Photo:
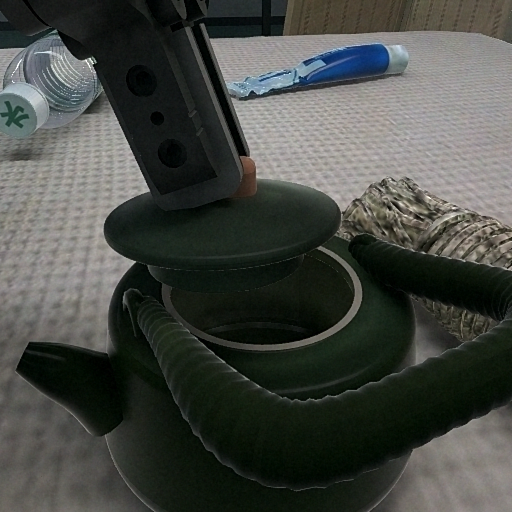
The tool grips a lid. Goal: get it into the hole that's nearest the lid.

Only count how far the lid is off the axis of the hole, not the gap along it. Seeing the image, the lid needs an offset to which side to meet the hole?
The right
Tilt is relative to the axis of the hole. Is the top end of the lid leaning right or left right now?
Left
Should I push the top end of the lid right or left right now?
Right
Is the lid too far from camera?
No
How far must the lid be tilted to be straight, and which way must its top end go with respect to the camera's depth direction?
8 degrees, top end toward the camera
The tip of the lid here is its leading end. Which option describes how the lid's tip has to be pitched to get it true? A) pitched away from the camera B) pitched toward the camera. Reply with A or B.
A
